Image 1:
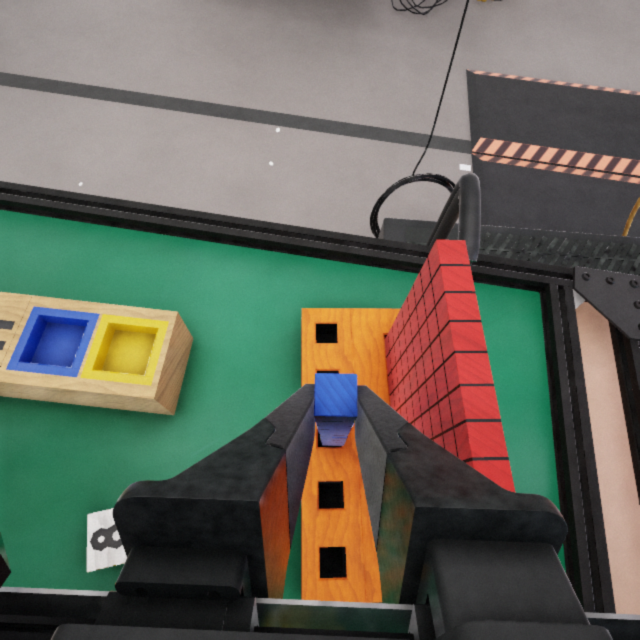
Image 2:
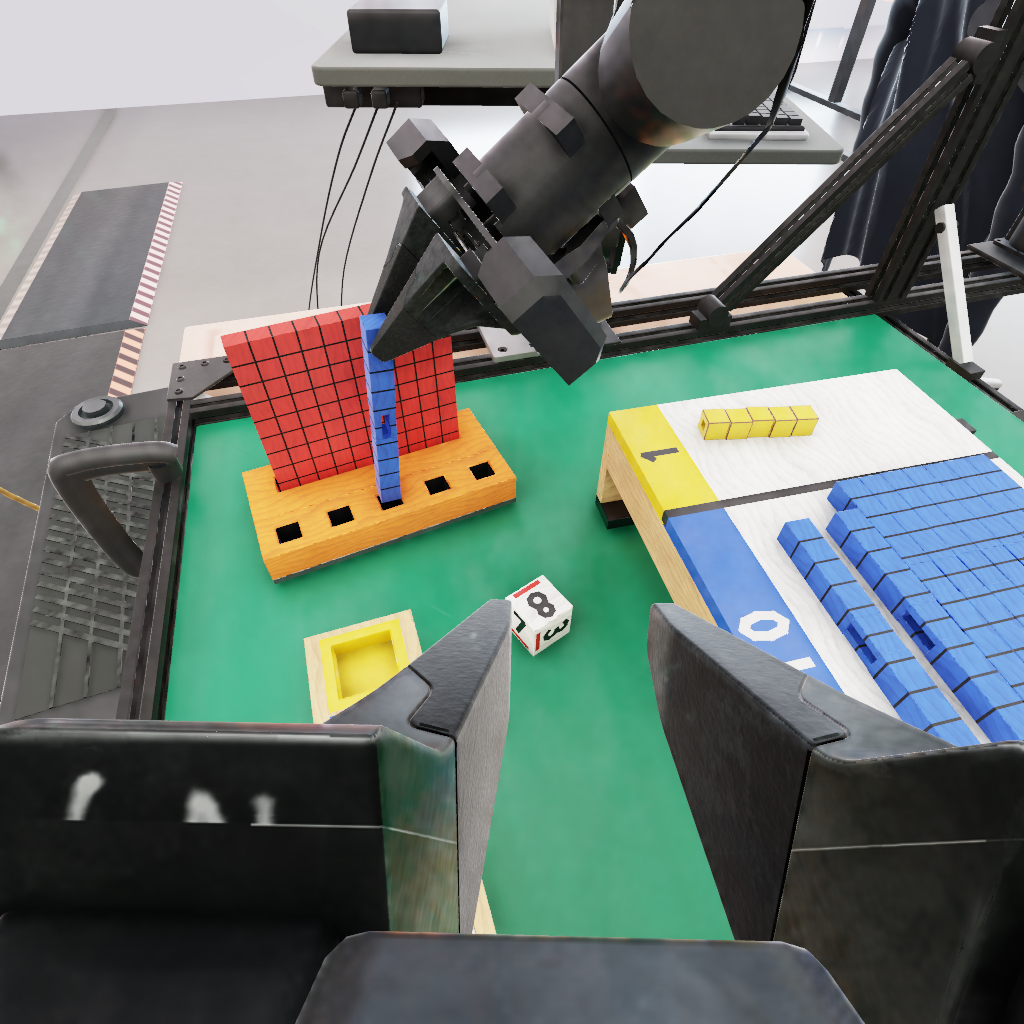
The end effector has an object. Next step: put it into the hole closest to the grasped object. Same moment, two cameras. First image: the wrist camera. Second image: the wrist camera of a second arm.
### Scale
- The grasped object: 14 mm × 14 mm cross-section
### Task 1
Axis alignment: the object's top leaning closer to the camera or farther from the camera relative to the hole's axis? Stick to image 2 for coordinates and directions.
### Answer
closer

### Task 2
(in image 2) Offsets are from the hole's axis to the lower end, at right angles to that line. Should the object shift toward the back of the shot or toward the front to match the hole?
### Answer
Toward the front

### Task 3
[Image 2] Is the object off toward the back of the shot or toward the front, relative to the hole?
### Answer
Toward the back

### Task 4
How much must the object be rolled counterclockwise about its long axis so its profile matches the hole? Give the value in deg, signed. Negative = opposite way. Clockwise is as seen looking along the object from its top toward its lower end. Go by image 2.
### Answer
2
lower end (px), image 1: (333, 434)
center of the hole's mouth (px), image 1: (329, 434)
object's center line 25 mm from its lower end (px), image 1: (333, 430)
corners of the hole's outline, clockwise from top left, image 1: (316, 421), (341, 421), (342, 447), (317, 447)
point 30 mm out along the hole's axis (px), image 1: (333, 425)
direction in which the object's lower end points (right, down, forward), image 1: [0.02, 0.35, 0.94]
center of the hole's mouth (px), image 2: (390, 499)
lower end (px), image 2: (388, 494)
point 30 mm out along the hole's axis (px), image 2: (383, 468)
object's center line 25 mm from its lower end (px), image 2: (387, 469)
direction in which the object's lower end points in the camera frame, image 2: [-0.10, 0.64, 0.76]
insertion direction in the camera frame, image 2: [0.00, 0.68, 0.74]
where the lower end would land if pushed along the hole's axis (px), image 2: (389, 497)
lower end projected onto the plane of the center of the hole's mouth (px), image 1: (332, 435)

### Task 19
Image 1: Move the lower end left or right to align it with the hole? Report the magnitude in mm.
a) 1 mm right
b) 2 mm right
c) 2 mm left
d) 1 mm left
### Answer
c
